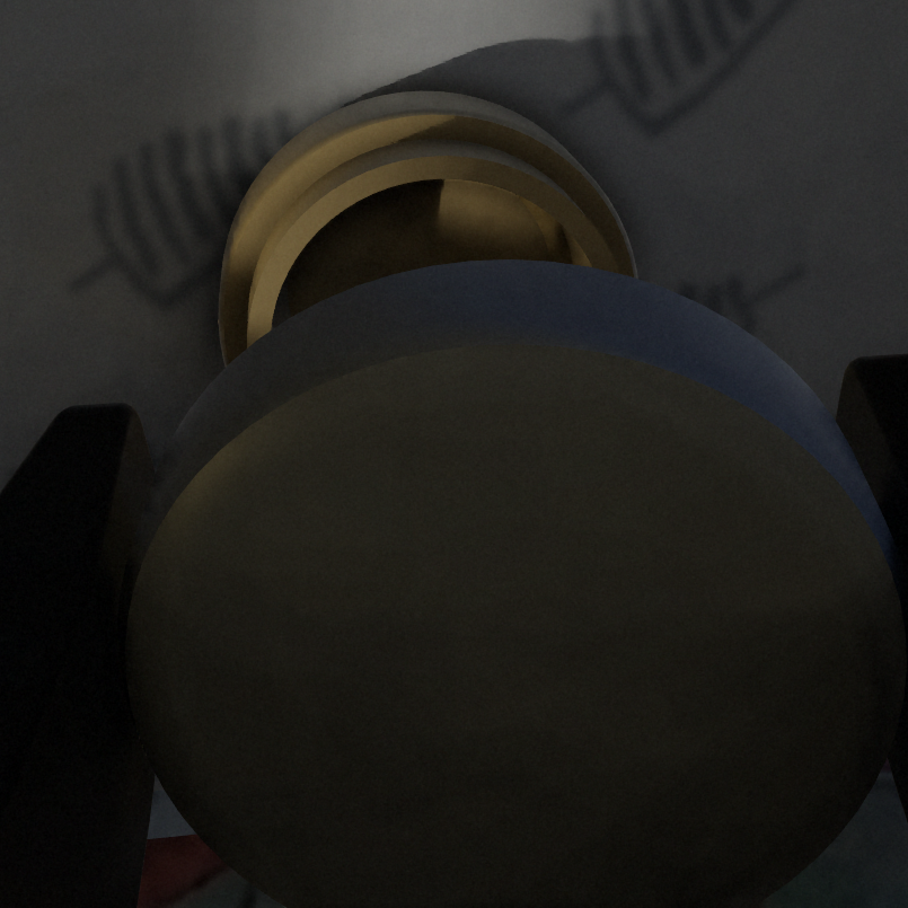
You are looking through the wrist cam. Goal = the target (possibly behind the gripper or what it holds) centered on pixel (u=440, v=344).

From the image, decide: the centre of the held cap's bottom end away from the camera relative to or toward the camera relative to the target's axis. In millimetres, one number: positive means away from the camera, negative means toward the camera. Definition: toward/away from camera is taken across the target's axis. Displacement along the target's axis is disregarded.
-4.4
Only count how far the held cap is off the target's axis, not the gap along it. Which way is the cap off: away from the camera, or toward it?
toward
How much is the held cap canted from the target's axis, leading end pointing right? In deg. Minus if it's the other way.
8.8
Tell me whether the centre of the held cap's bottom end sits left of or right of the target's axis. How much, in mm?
left, 1.0 mm
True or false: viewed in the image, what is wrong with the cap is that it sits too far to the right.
False
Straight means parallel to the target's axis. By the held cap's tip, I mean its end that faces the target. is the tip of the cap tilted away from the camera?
no
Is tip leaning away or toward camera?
toward
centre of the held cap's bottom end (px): [502, 584]
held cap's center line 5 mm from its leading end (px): [506, 645]
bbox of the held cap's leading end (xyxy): [142, 254, 874, 857]
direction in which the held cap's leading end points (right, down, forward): [0.06, -0.38, 0.92]
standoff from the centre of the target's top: 49.3 mm
